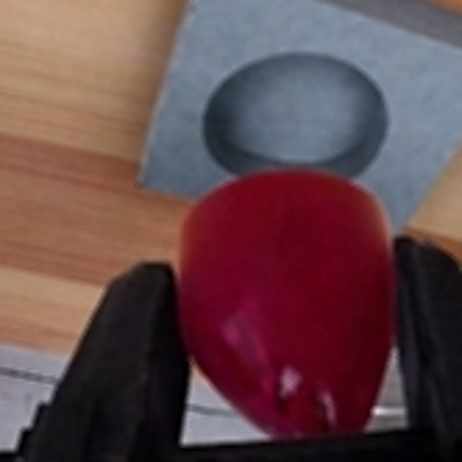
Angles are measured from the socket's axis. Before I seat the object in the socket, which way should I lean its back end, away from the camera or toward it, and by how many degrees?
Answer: Toward the camera, by 3 degrees.

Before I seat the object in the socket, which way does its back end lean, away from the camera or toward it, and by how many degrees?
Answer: Away from the camera, by 3 degrees.

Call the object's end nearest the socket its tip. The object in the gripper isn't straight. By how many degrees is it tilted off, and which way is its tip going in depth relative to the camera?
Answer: 3°, tip toward the camera

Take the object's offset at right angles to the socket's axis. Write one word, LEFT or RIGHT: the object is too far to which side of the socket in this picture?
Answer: LEFT

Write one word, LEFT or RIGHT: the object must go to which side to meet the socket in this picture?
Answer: RIGHT

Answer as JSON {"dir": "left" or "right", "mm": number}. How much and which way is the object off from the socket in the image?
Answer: {"dir": "left", "mm": 3.2}
